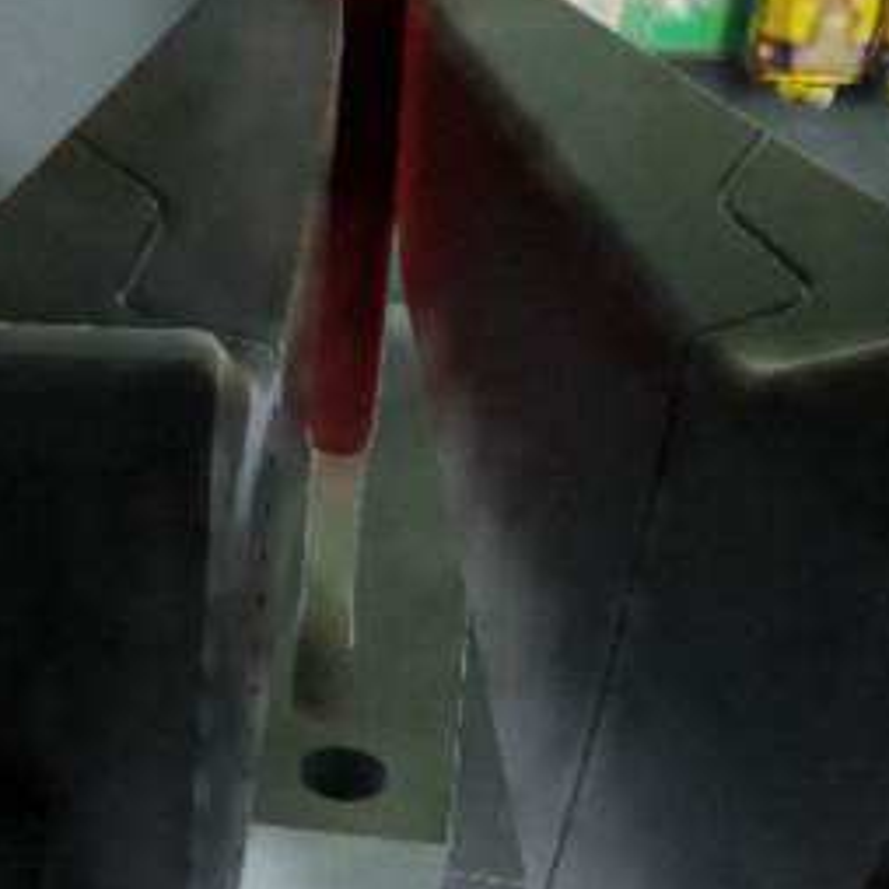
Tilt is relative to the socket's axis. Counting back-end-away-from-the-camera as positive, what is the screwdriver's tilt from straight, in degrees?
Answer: 5 degrees
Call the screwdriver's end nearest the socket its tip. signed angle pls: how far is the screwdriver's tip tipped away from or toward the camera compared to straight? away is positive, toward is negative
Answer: -5°
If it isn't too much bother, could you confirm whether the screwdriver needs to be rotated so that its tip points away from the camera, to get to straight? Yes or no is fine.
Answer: Yes
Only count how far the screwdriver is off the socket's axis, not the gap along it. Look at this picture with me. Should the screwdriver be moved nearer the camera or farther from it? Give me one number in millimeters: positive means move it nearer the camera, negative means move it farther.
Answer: +3.3 mm
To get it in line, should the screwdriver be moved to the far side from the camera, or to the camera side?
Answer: To the camera side, 3.3 mm.
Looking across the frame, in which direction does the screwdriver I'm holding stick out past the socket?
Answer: To the left.
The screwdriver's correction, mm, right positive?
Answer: 2.2 mm
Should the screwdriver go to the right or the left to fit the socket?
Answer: It should go to the right.
